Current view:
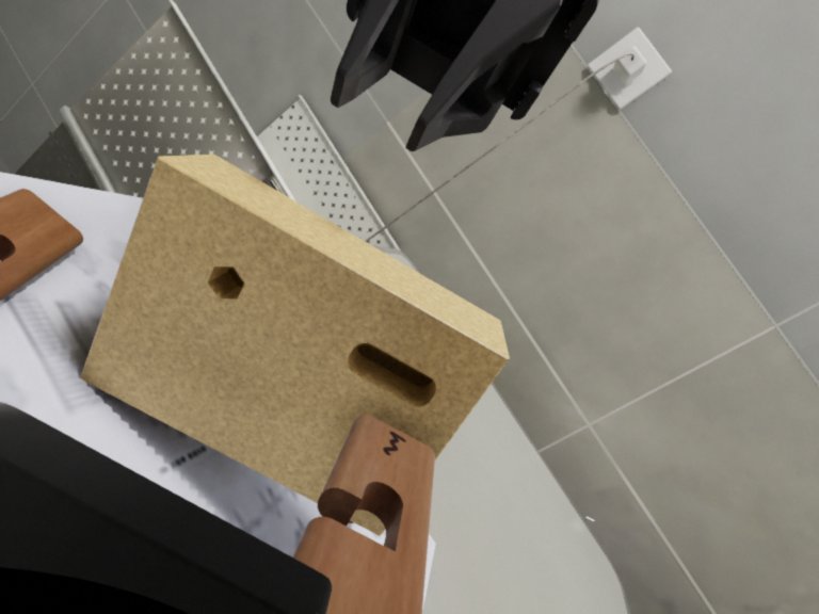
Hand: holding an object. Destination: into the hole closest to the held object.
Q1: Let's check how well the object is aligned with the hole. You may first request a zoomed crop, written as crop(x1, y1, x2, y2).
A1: crop(190, 204, 600, 614)
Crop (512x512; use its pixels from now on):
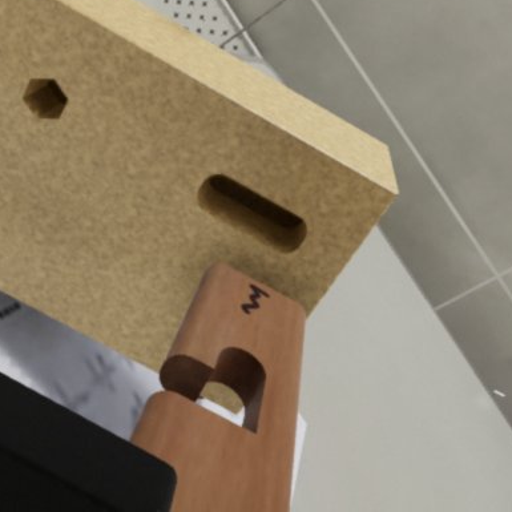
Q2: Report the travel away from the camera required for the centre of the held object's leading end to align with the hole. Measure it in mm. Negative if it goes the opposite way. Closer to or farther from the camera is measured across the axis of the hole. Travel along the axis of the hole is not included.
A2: -16.2
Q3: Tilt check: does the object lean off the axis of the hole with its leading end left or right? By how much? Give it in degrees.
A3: right, 1 degree
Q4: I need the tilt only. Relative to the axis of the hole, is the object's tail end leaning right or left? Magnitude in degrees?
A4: left, 1 degree
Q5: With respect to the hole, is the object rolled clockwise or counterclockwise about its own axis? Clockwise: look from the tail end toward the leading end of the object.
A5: counterclockwise
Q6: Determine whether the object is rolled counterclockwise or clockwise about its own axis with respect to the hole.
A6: counterclockwise
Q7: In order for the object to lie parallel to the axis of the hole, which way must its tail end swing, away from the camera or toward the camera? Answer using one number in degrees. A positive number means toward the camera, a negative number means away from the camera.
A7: -6
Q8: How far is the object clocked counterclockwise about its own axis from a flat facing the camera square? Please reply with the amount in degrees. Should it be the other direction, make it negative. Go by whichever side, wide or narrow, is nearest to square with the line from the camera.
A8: -14
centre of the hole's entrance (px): (251, 214)
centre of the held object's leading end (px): (253, 298)
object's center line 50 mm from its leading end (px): (217, 441)
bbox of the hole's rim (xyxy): [196, 174, 306, 253]
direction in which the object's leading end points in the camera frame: [0.10, -0.23, 0.97]
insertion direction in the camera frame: [0.10, -0.32, 0.94]
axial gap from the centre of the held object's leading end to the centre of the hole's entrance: 13.7 mm
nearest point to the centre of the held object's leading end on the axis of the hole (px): (244, 239)
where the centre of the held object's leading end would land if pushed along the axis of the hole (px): (260, 269)
